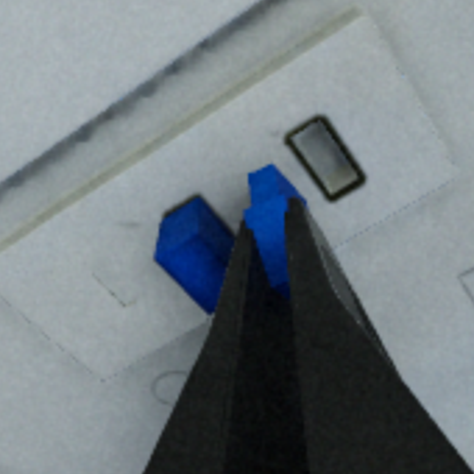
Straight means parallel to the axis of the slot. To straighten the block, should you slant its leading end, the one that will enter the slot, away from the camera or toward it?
away
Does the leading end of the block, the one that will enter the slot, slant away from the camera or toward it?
toward
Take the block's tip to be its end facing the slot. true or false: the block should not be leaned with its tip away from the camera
false
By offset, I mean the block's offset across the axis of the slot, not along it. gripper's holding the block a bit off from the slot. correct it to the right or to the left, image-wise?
to the right
